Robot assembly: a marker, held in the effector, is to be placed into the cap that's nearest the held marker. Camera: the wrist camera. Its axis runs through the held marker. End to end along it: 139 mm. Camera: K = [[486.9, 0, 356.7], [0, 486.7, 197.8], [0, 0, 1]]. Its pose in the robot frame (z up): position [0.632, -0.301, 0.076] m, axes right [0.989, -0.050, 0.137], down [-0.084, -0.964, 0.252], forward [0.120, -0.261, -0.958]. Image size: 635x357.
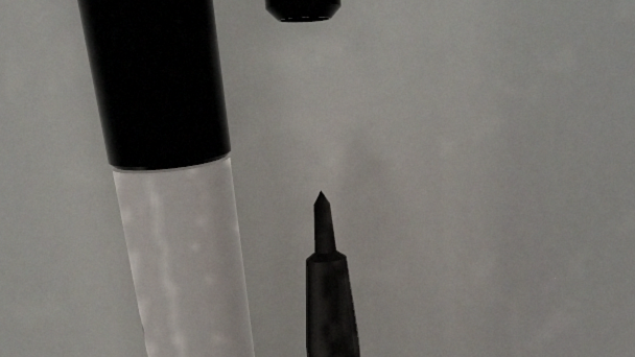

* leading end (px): (320, 190)
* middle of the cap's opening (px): (304, 19)
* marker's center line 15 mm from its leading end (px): (328, 291)
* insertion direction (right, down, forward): [-0.05, -0.96, -0.26]
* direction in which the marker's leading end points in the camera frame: [-0.07, -0.99, -0.09]
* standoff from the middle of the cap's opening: 23.5 mm
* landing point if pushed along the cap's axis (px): (308, 18)
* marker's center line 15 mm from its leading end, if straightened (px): (327, 285)
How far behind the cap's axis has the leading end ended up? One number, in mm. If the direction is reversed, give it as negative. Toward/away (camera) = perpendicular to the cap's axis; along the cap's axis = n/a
-1.8
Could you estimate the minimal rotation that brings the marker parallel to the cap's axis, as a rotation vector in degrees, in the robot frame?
[10, 0, 0]
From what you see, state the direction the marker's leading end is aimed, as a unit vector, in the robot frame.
[0.00, 0.98, -0.17]
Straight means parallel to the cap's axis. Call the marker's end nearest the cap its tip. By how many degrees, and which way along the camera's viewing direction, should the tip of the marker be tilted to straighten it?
10° toward the camera
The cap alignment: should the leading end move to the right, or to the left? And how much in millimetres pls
0.6 mm left
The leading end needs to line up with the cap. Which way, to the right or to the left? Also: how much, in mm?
0.6 mm left
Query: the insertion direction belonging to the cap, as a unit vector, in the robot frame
[0.00, 1.00, 0.00]
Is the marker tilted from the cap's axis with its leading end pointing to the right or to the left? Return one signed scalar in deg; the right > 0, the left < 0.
0
